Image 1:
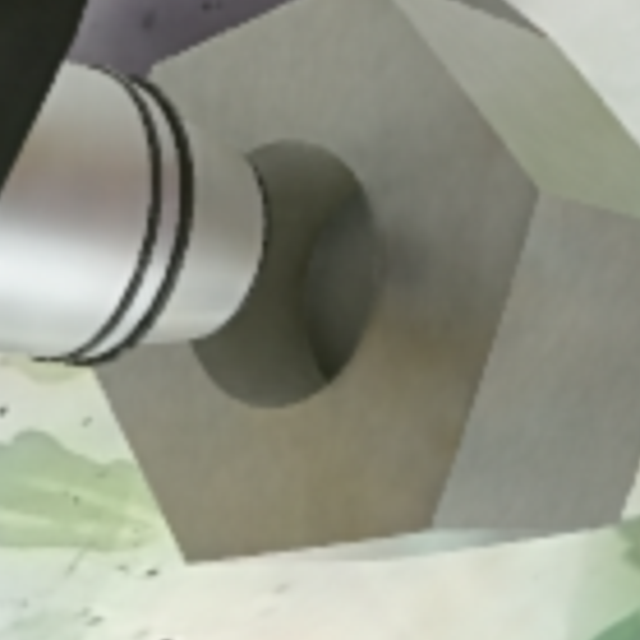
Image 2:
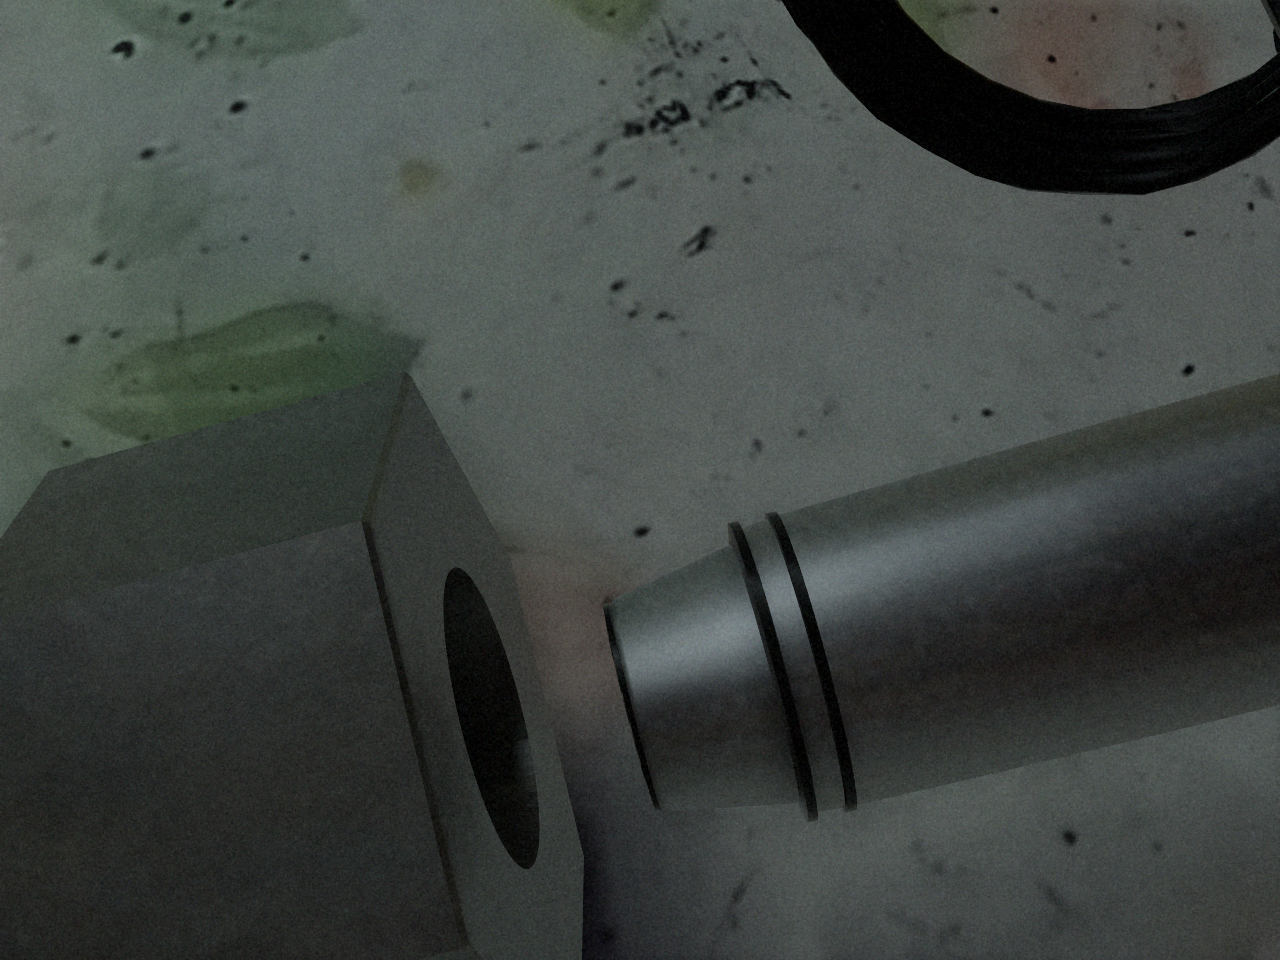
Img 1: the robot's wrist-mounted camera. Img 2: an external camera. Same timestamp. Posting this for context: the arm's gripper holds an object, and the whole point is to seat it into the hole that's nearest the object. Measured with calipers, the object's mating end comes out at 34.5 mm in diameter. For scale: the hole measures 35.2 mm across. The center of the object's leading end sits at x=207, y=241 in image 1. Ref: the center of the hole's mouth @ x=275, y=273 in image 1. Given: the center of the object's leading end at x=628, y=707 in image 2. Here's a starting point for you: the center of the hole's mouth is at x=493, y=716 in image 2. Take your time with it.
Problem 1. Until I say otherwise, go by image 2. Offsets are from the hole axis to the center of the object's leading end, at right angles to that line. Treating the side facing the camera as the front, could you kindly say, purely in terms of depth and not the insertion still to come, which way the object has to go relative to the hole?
Toward the back
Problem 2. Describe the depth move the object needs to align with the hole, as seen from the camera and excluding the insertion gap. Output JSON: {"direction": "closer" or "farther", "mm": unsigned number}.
{"direction": "farther", "mm": 2}
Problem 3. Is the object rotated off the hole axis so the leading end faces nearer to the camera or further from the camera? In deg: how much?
6 degrees nearer
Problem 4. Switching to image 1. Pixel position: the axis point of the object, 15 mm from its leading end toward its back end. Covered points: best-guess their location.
x=109, y=221
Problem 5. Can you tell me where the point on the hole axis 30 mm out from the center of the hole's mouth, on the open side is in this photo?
x=104, y=244
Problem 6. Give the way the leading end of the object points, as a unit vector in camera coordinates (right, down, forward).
[0.86, 0.18, 0.48]
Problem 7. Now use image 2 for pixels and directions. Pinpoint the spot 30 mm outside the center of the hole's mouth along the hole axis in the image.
x=746, y=651
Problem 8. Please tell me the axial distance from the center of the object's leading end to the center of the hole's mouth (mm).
16
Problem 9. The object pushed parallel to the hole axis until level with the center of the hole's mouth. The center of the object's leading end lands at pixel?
x=496, y=741
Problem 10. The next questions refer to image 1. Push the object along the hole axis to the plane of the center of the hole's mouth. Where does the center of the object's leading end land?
x=291, y=256
